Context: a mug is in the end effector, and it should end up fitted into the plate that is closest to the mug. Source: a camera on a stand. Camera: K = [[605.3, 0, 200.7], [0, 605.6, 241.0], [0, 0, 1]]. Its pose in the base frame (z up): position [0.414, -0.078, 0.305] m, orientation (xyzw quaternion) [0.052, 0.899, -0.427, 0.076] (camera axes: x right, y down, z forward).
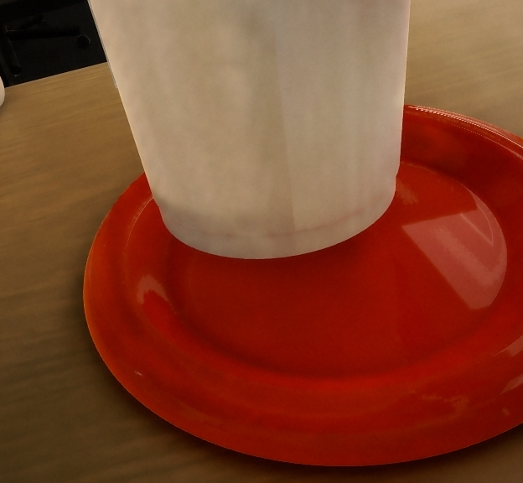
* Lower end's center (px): (274, 190)
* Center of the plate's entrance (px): (323, 217)
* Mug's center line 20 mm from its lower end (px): (266, 124)
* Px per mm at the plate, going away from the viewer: 2.3
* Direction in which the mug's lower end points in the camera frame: [0.18, 0.81, 0.56]
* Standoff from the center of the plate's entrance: 5.3 mm
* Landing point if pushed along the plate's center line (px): (276, 205)

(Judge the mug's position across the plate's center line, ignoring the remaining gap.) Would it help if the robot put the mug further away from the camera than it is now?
No

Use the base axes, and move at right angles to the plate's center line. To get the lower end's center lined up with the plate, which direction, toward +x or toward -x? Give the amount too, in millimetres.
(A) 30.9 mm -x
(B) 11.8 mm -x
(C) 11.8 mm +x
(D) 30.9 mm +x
B

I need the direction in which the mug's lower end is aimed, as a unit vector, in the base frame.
[0.01, 0.08, -1.00]

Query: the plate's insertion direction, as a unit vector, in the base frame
[0.00, 0.00, -1.00]

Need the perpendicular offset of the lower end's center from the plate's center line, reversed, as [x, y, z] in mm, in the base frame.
[-11.8, 8.6, 0.0]

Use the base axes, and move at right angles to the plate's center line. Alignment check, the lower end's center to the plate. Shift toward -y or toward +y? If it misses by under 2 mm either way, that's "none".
+y

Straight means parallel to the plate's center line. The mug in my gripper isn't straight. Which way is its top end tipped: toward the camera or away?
Away from the camera.

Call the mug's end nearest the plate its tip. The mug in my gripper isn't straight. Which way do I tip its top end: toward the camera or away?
Toward the camera.
